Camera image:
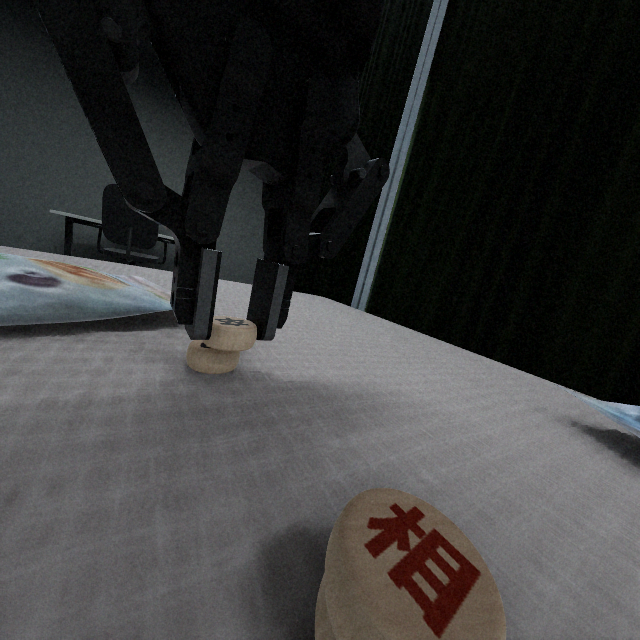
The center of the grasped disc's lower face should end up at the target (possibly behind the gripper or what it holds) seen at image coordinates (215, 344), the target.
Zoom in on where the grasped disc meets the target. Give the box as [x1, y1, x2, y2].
[150, 280, 290, 420]
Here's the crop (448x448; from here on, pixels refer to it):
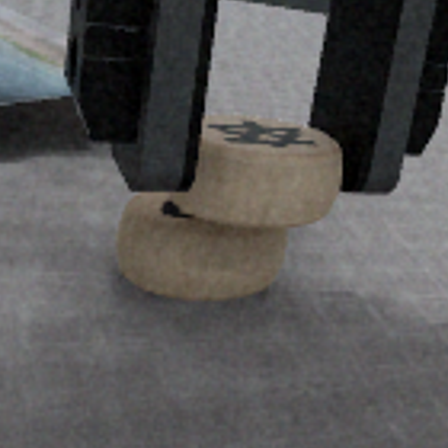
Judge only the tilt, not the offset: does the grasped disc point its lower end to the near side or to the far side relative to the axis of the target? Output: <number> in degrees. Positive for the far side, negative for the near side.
-1
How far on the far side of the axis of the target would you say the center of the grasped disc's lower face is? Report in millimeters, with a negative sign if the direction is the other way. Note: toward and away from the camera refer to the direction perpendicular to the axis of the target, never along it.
-7
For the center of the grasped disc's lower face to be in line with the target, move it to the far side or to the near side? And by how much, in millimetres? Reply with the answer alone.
far side, 7 mm
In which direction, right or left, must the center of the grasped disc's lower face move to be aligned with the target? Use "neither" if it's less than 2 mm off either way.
left
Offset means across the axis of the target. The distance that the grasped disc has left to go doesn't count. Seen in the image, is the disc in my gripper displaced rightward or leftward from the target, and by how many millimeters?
Rightward, 6 mm
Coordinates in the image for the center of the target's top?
[210, 206]
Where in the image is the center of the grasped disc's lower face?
[251, 203]
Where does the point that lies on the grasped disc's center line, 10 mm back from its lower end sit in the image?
[261, 138]
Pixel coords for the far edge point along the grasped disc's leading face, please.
[253, 179]
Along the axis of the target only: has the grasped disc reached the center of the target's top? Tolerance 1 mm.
no
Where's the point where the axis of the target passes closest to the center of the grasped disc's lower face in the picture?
[213, 182]
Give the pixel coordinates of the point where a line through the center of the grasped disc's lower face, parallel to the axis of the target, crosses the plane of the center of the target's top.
[246, 227]
